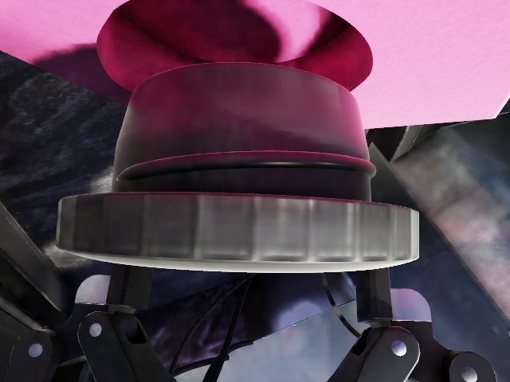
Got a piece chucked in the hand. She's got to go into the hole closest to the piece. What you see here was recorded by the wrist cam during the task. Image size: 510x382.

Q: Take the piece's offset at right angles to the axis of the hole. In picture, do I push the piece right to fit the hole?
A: No
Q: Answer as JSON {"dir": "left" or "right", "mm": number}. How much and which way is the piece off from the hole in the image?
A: {"dir": "right", "mm": 3.7}
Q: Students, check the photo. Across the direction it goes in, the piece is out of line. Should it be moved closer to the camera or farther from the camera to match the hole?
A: Closer
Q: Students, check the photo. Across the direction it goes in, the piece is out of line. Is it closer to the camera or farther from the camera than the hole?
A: Farther
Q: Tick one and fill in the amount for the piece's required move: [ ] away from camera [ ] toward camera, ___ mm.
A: Toward camera, 5.5 mm
